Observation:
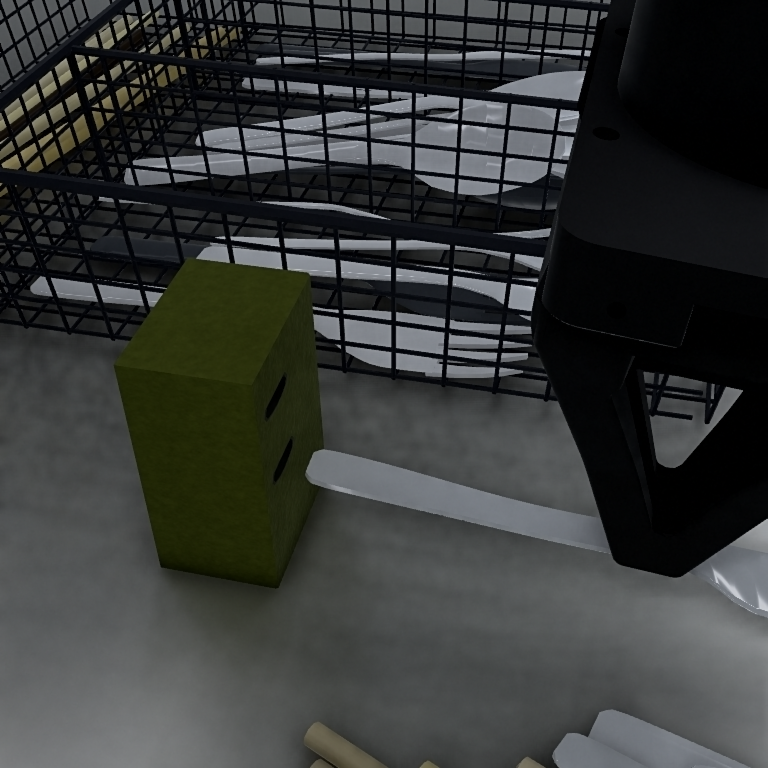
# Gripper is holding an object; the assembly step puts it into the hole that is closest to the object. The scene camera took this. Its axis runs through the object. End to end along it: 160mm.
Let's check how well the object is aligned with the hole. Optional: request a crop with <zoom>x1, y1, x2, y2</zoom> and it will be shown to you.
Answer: <zoom>260, 310, 500, 550</zoom>
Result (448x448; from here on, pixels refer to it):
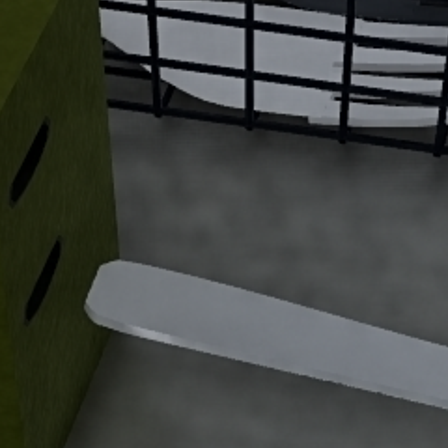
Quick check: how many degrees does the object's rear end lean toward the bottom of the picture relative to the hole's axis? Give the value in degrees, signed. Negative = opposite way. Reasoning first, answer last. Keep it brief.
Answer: Leading end at [92, 286]
30 mm back along its center line: [336, 347]
If it were straight, that would be at [338, 326]
The difference has a component of 21.2 px toward the bottom of the picture
At about 8.59 px/mm, that's 21.2 / 8.59 = 2.5 mm
Its rear end leans asin(2.5 / 30) = 5° that way, so its leading end points toward the top of the picture
Answer: 5
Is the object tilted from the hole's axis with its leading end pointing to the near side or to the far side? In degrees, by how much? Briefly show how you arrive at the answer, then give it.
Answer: Leading end at [92, 286]
30 mm back along its center line: [336, 347]
If it were straight, that would be at [338, 326]
The difference has a component of 2.5 px to the far side
At about 1.19 px/mm, that's 2.5 / 1.19 = 2.1 mm
Its rear end leans asin(2.1 / 30) = 4° that way, so its leading end points to the near side
Answer: 4 degrees to the near side
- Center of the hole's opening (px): [43, 282]
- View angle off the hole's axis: 74 degrees
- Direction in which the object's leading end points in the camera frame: [-0.96, -0.23, 0.14]
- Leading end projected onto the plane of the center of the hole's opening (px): [44, 279]
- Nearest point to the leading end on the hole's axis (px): [91, 290]
